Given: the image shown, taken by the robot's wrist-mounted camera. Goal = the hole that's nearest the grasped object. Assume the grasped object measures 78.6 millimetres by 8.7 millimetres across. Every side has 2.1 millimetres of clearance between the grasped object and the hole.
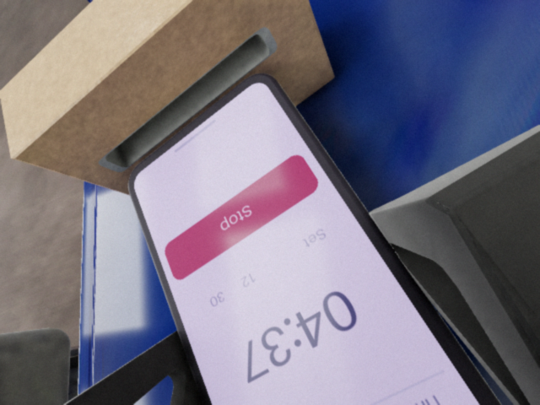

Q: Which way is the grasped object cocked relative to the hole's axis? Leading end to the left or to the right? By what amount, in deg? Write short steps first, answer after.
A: Leading end at [194, 126]
50 mm back along its center line: [242, 223]
If it were straight, that would be at [242, 223]
The difference has a component of 0.4 px to the right
At about 2.73 px/mm, that's 0.4 / 2.73 = 0.1 mm
Its tail end leans asin(0.1 / 50) = 0° that way
So: 0°
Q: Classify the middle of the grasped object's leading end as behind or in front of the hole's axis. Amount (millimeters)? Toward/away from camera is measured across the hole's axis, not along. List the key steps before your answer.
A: Leading end at [194, 126], hole at [184, 107]
Gap along the axis ≈ 5.6 mm
Pushed straight in, it lands at [189, 116]
Its miss has a component of 10.6 px away from the viewer
Scale that way ≈ 1.7 px/mm
Offset = 10.6 / 1.7 = 6.2 mm
So: behind, 6.2 mm
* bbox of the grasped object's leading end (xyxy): [132, 71, 261, 173]
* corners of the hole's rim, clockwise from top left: [102, 159], [258, 31], [271, 53], [125, 168]
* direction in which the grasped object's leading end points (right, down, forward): [-0.45, -0.81, 0.39]
